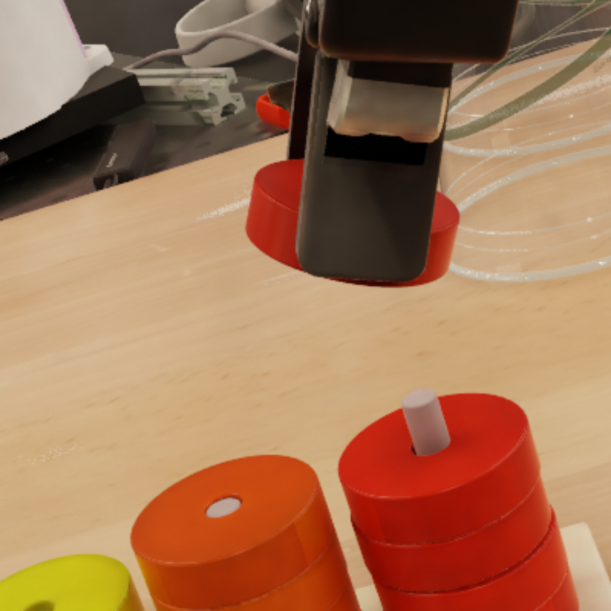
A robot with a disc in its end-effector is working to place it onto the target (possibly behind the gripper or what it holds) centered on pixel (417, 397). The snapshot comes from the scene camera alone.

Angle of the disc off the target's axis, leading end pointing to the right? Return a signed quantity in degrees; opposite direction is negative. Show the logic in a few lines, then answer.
Leading end at (347, 247)
10 mm back along its center line: (357, 194)
If it were straight, that would be at (331, 196)
The difference has a component of 26.0 px to the right
At about 5.68 px/mm, that's 26.0 / 5.68 = 4.6 mm
Its top leans asin(4.6 / 10) = 27° that way, so its leading end points to the left
Final answer: -27
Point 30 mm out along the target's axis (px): (372, 252)
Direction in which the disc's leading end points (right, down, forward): [-0.19, 0.92, 0.34]
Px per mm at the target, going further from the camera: 2.4
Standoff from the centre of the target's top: 32.1 mm
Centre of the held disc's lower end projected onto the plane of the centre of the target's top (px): (396, 402)
